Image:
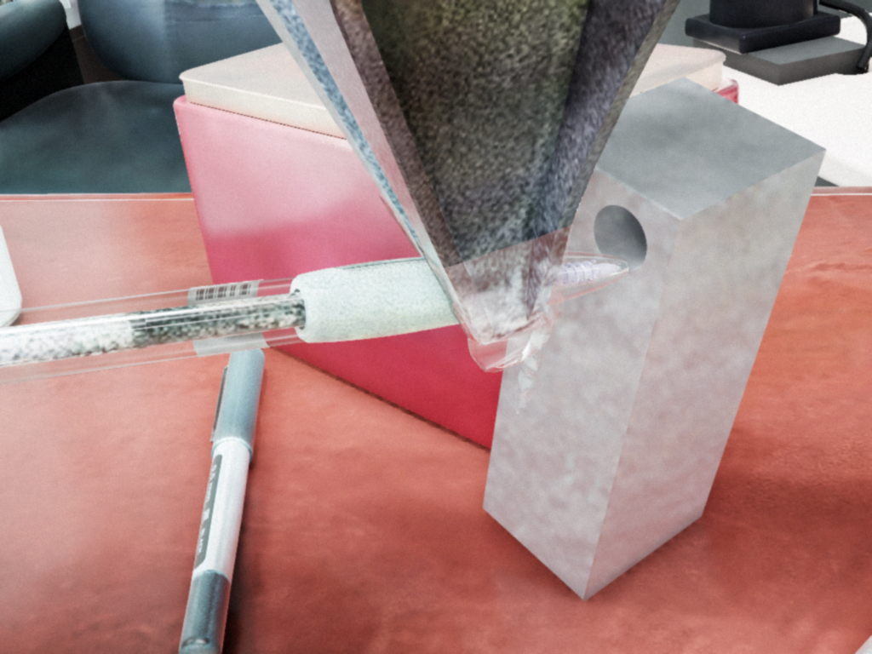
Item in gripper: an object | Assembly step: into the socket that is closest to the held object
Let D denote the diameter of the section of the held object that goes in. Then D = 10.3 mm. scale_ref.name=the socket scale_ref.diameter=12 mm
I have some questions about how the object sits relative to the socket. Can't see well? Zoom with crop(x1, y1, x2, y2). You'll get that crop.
crop(580, 180, 760, 360)
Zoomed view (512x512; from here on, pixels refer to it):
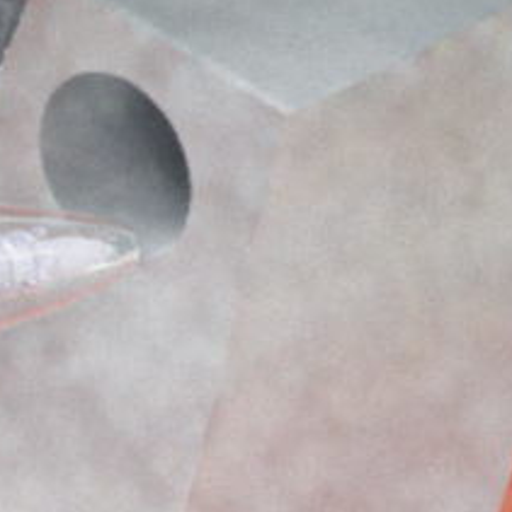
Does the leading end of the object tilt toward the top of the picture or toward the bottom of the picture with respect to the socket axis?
down
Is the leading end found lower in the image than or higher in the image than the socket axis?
lower
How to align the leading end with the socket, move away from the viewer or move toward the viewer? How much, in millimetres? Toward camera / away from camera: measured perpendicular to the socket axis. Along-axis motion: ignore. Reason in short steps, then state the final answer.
Leading end at (128, 248), socket at (113, 166)
Gap along the axis ≈ 6.9 mm
Pushed straight in, it lands at (206, 209)
Its miss has a component of 64.4 px toward the viewer
Scale that way ≈ 11.77 px/mm
Offset = 64.4 / 11.77 = 5.5 mm
=> 5.5 mm away
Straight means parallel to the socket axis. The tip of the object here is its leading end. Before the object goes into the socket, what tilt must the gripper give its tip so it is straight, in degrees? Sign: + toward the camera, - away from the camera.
-8°
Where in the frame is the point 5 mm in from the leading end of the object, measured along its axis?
(54, 258)
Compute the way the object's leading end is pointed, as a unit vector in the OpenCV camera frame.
[0.91, -0.13, 0.40]
